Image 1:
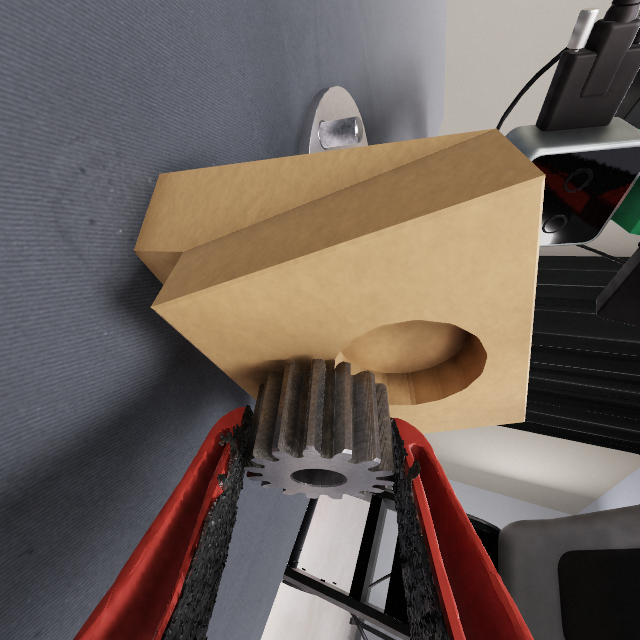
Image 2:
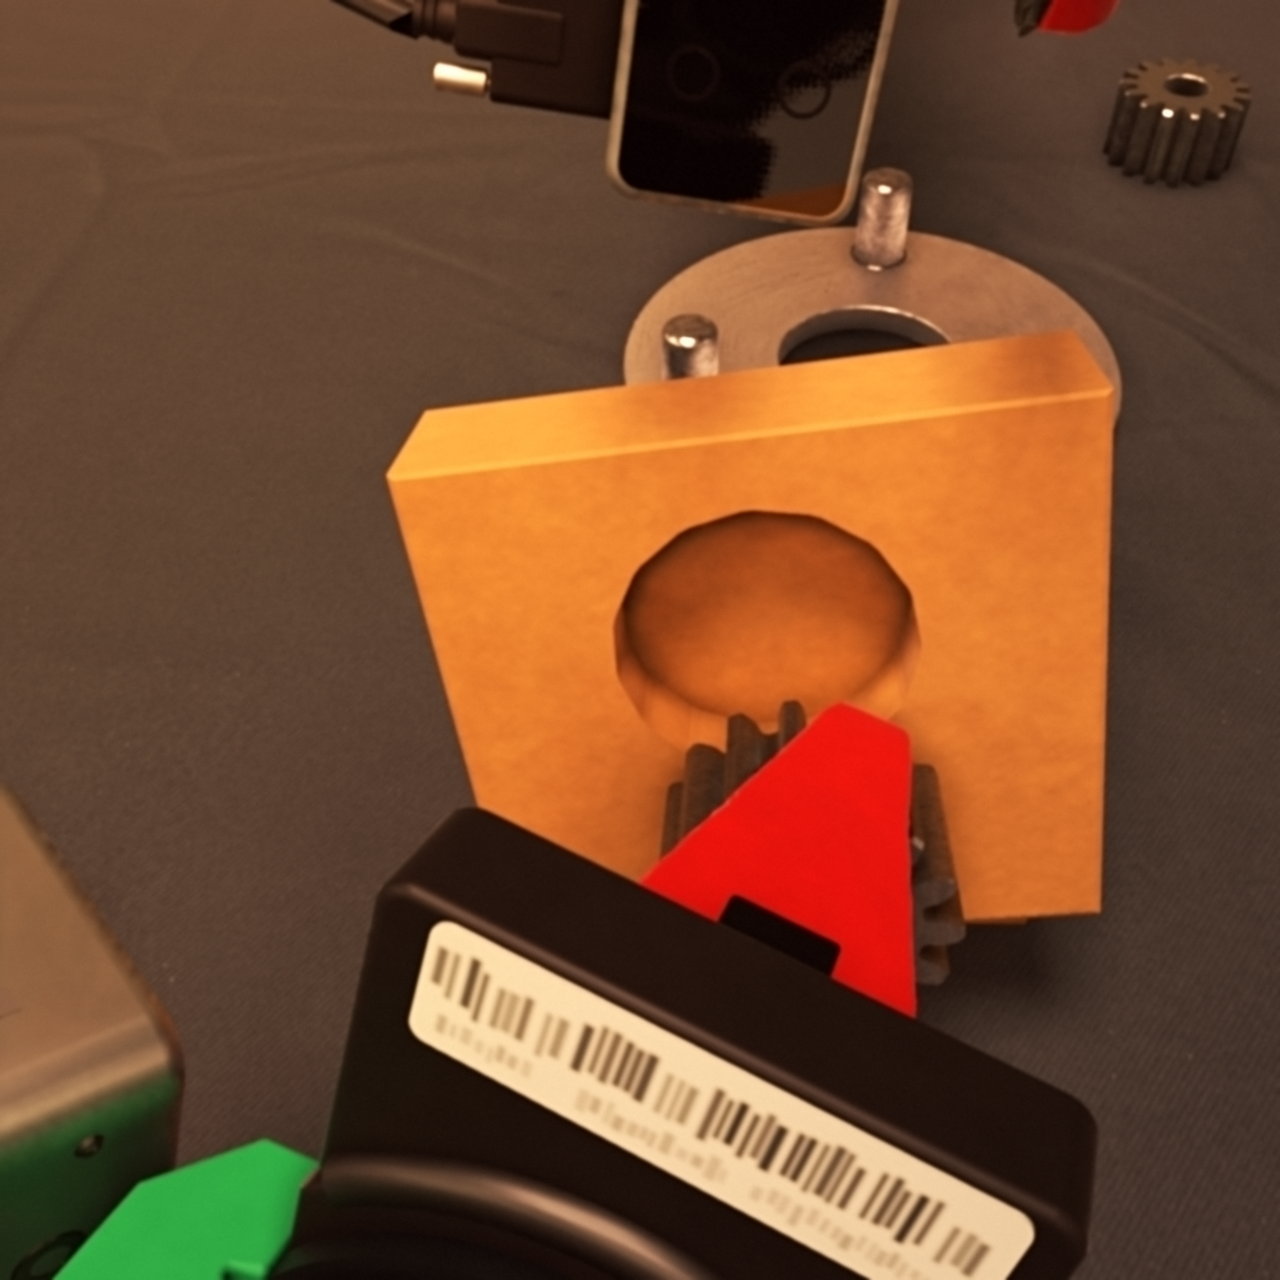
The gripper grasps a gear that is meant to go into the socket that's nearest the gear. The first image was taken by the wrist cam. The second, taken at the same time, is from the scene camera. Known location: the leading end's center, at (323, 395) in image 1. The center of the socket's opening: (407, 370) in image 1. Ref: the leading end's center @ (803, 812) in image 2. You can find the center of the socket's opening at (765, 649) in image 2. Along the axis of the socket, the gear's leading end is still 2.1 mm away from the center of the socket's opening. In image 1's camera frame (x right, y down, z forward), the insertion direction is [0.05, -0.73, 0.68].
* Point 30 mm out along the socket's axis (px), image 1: (424, 477)
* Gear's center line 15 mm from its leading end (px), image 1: (320, 440)
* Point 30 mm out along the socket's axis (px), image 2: (766, 775)
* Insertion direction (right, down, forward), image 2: [0.08, -0.51, 0.86]
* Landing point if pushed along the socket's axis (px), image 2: (803, 804)
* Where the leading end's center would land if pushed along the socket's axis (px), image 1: (323, 390)
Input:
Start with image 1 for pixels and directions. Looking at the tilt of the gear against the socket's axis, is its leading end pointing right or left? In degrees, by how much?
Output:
0°
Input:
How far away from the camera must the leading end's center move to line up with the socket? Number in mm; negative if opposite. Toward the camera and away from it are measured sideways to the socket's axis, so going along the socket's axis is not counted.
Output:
-10.6
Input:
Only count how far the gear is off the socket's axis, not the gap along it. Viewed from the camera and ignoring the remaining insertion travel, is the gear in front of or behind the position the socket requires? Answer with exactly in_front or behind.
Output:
behind
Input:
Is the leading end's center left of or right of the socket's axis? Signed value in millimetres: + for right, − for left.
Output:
-26.4
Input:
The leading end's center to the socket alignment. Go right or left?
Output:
Right
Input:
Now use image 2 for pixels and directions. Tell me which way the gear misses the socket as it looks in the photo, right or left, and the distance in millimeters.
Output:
Right, 5.0 millimeters
